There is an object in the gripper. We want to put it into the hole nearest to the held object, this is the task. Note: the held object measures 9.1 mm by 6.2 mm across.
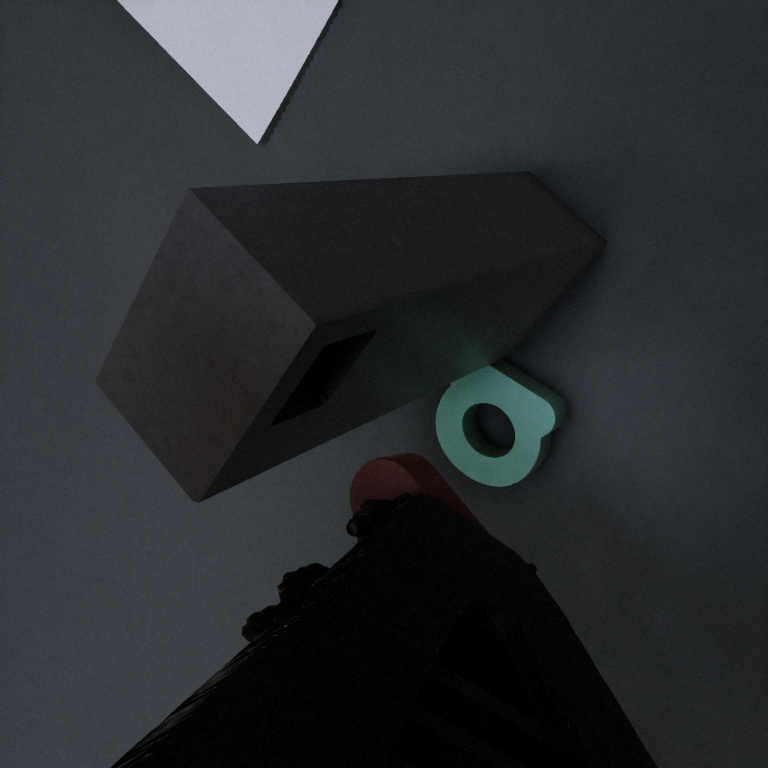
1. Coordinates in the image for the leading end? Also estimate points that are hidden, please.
[373, 465]
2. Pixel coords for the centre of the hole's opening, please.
[324, 377]
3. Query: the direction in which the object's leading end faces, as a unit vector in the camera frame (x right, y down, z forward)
[-0.60, -0.72, 0.35]
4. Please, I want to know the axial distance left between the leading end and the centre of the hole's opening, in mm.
12
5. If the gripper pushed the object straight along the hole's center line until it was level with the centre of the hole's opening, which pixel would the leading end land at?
[307, 392]
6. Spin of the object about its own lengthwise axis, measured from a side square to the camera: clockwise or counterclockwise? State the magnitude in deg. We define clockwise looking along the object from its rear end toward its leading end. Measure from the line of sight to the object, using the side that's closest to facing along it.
29° counterclockwise
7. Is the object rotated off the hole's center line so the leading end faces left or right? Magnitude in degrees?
4° right
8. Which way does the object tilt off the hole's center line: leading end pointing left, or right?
right
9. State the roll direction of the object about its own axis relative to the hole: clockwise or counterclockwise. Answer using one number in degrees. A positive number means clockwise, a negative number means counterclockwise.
9
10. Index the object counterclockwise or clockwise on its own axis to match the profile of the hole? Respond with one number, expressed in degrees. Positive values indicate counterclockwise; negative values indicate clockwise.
9
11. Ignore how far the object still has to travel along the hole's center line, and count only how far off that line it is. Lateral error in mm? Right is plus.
-3 mm
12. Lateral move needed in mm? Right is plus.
3 mm
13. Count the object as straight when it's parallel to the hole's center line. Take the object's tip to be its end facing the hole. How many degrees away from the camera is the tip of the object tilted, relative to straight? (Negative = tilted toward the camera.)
6°
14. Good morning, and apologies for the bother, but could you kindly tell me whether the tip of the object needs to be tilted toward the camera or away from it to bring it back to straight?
Toward
